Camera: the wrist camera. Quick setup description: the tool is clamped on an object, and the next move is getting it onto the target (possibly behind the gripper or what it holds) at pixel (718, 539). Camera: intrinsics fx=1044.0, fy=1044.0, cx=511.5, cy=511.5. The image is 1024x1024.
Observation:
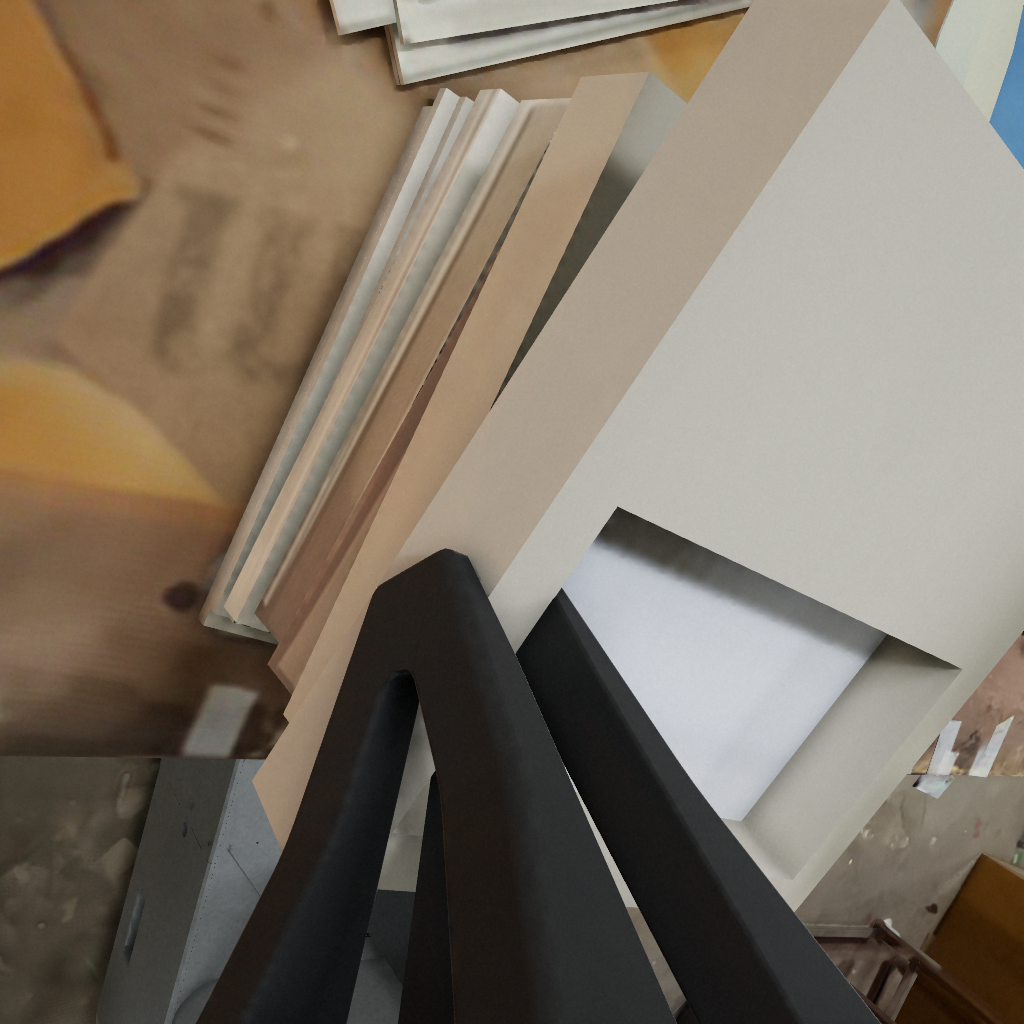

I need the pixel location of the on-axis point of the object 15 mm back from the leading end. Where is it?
[808, 594]

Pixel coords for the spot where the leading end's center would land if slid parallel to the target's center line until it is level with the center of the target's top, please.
[657, 502]

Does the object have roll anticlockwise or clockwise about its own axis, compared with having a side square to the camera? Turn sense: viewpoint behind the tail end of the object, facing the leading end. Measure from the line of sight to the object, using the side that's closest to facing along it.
anticlockwise

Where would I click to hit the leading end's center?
[745, 543]

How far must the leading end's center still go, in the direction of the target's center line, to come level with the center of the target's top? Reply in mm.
23.1 mm

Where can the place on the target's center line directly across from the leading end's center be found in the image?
[807, 581]

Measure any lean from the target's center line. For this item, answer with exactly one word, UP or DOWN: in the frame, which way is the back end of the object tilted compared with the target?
DOWN

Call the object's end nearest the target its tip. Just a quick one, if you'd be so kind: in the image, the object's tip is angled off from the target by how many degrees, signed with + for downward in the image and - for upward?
-12°

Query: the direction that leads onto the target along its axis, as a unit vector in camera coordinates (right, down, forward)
[-0.51, -0.29, 0.81]

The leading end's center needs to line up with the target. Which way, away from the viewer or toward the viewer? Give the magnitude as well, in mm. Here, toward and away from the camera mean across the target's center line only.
away, 18.3 mm

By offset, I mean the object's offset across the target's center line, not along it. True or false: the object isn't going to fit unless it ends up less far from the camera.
False

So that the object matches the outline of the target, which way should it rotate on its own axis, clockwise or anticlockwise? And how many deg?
anticlockwise, 1°

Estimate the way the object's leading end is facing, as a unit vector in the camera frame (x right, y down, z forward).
[-0.47, -0.50, 0.72]

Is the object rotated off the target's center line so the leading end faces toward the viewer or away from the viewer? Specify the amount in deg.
toward, 5°

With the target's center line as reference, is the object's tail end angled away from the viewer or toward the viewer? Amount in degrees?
away, 5°

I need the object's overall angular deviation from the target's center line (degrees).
13°
